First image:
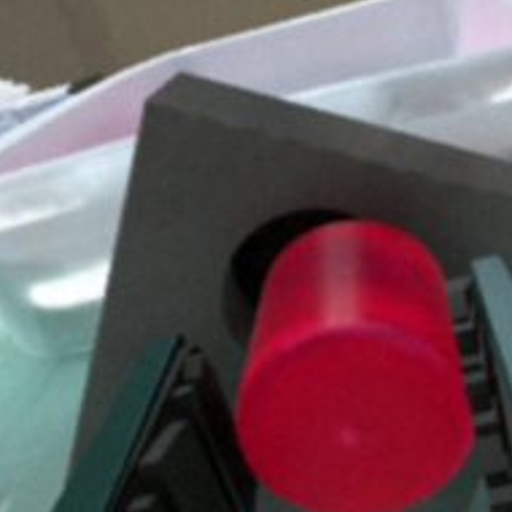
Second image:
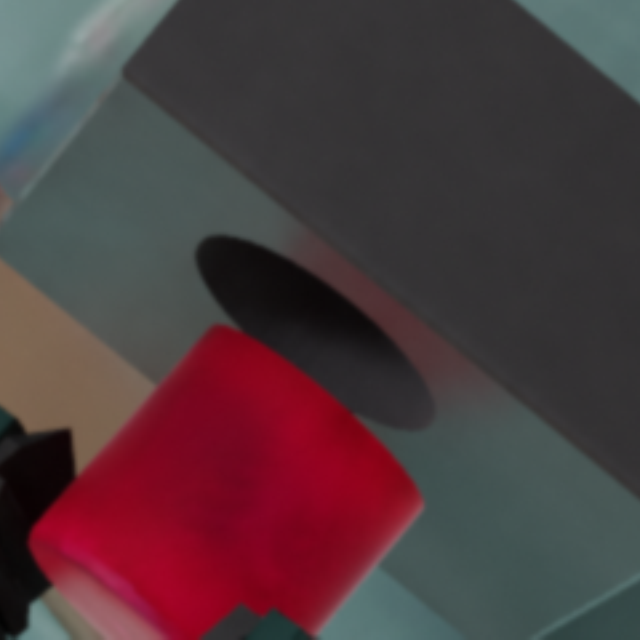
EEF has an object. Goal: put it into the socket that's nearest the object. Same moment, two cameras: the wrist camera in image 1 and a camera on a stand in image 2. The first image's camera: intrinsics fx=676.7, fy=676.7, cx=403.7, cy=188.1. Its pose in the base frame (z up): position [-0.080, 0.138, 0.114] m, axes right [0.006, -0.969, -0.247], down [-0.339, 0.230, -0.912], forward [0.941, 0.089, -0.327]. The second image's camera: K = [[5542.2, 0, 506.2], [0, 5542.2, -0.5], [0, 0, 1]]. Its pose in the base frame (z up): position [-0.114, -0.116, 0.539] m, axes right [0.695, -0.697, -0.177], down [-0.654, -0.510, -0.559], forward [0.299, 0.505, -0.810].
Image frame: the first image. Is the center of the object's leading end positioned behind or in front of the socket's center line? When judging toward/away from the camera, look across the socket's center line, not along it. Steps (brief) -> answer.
The first image: leading end at x=354, y=301, socket at x=313, y=295
The second image: leading end at x=316, y=418, socket at x=313, y=333
Let g be the gap along the axis, d the offset away from the first image's camera, and s the offset to the right in the first image
s ≈ 6.4 mm
In the first image it looks 1.5 mm out along the axis: 0.44 g + 0.9 d - 0.06 s = 1.5
In the second image it looks 6.5 mm out along the axis: 0.95 g + 0.3 d - 0.1 s = 6.5
Solving: g = 8.1 mm, d = -1.9 mm
So: In front
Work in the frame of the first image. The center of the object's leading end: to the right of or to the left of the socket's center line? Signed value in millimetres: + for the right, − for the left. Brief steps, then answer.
Leading end at x=354, y=301, socket at x=313, y=295
Gap along the axis ≈ 8.1 mm
Pushed straight in, it lands at x=350, y=279
Its miss has a component of 38.5 px to the right
Scale that way ≈ 6.03 px/mm
Offset = 38.5 / 6.03 = 6.4 mm
So: 6.4
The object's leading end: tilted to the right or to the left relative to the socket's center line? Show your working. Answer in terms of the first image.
Leading end at x=354, y=301
20 mm back along its center line: x=354, y=386
If it were straight, that would be at x=367, y=373
The difference has a component of 13.5 px to the left
At about 7.83 px/mm, that's 13.5 / 7.83 = 1.7 mm
Its back end leans asin(1.7 / 20) = 5° that way, so its leading end points to the right
So: Right
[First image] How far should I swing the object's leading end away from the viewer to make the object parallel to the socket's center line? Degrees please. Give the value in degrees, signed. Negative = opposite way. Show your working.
Leading end at x=354, y=301
20 mm back along its center line: x=354, y=386
If it were straight, that would be at x=367, y=373
The difference has a component of 11.8 px away from the viewer
At about 6.75 px/mm, that's 11.8 / 6.75 = 1.7 mm
Its back end leans asin(1.7 / 20) = 5° that way, so its leading end points toward the viewer
So: 5
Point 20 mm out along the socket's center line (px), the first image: x=317, y=359
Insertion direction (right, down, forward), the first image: [-0.15, -0.30, 0.94]
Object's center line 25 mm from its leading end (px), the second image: x=154, y=603
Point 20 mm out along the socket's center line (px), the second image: x=197, y=481
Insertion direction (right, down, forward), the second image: [0.58, -0.73, 0.38]
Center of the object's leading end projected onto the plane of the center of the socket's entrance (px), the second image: x=363, y=357
